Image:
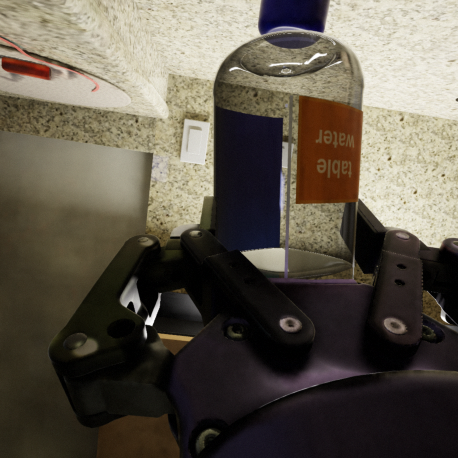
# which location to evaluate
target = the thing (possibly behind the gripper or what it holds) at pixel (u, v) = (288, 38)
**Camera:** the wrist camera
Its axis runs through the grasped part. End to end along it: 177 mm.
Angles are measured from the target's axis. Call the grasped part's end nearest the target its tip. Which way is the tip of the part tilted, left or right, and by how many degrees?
Left, 8 degrees
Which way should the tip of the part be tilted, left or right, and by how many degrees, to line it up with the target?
Right, 8 degrees
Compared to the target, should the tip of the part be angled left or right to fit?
Right.
